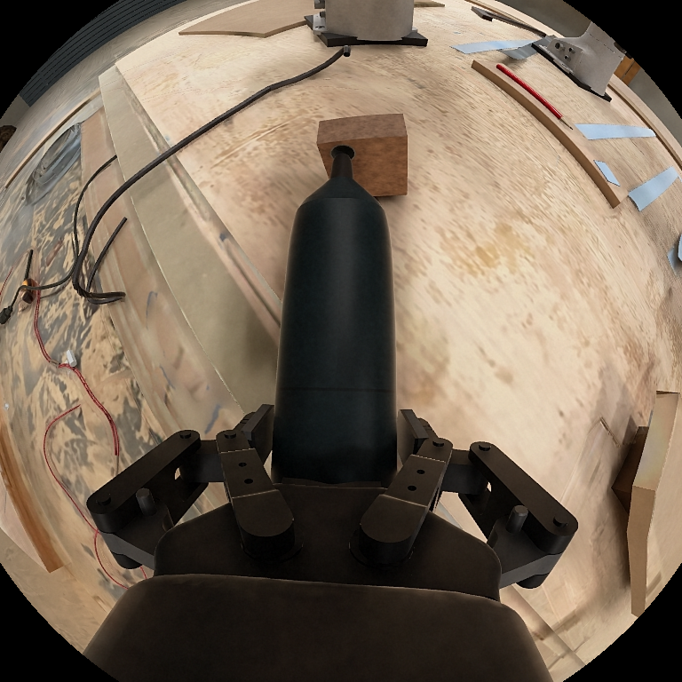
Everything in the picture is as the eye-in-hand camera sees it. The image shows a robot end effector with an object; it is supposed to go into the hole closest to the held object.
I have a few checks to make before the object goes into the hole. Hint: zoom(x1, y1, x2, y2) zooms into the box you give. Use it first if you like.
zoom(290, 120, 390, 220)
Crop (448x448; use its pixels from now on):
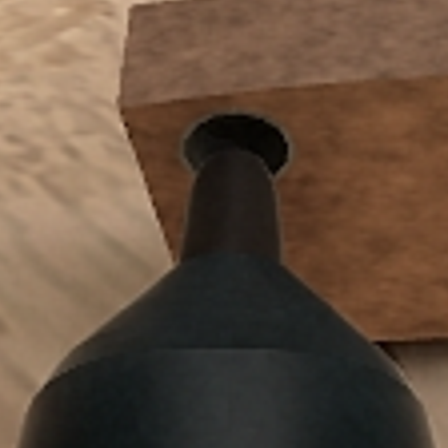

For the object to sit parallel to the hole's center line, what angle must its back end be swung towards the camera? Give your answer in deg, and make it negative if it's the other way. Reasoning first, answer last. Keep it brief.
Leading end at (233, 173)
50 mm back along its center line: (226, 425)
If it were straight, that would be at (224, 442)
The difference has a component of 15.7 px towards the camera
At about 4.59 px/mm, that's 15.7 / 4.59 = 3.4 mm
Its back end leans asin(3.4 / 50) = 4° that way, so its leading end points away from the camera
Answer: -4

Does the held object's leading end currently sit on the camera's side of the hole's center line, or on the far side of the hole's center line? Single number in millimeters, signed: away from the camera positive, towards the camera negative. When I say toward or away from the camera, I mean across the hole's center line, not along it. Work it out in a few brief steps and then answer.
Leading end at (233, 173), hole at (236, 150)
Gap along the axis ≈ 3.4 mm
Pushed straight in, it lands at (234, 158)
Its miss has a component of 8.0 px away from the camera
Scale that way ≈ 4.8 px/mm
Offset = 8.0 / 4.8 = 1.7 mm
Answer: 1.7
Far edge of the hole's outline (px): (235, 185)
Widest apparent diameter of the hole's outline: 104 px
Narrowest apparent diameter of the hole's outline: 71 px
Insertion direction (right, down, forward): [0.03, -0.98, 0.17]
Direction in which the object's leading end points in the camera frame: [0.02, -0.97, 0.24]
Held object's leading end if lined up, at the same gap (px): (235, 165)
